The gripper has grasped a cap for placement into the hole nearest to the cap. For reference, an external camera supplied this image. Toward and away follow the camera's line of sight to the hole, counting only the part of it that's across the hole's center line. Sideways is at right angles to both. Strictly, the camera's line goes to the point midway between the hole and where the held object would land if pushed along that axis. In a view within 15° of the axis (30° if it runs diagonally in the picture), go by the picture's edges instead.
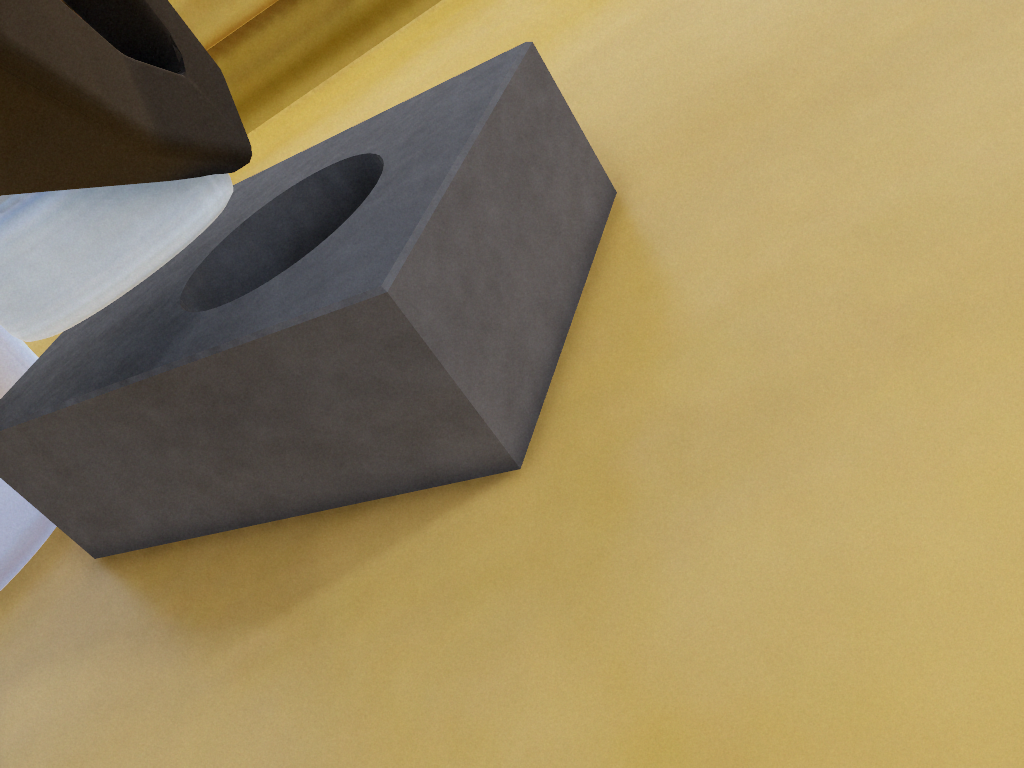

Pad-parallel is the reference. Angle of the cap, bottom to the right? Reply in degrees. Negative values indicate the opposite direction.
0

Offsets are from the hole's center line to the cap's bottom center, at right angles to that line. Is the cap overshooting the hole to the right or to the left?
left

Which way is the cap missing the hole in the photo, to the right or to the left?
It's missing it to the left.

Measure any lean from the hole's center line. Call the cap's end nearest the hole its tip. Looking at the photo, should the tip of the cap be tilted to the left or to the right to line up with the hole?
To the right.

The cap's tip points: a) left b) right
a

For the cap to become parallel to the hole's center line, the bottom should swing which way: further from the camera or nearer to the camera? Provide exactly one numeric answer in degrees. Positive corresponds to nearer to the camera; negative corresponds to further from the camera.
-3

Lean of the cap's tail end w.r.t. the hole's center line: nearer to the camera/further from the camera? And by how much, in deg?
further, 3°

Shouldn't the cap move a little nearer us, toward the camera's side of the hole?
No

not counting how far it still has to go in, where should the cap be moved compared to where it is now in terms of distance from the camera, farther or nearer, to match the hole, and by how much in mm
farther, 4.1 mm

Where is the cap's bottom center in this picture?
(133, 265)

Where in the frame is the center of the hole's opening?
(280, 229)

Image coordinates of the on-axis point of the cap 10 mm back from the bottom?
(78, 200)

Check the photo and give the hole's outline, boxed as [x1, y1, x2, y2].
[179, 153, 383, 312]

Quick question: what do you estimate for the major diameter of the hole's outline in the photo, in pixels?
249 px

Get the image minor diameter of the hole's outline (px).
65 px

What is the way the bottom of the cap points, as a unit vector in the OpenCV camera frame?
[0.51, 0.74, 0.44]

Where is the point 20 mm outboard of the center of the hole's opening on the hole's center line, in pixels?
(183, 106)

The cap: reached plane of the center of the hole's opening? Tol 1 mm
no

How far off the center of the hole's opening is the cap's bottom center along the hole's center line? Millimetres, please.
8.9 mm

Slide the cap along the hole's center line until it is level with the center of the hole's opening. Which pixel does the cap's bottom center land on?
(181, 317)

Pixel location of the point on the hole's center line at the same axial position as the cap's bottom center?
(239, 176)

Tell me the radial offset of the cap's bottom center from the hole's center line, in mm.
18.2 mm
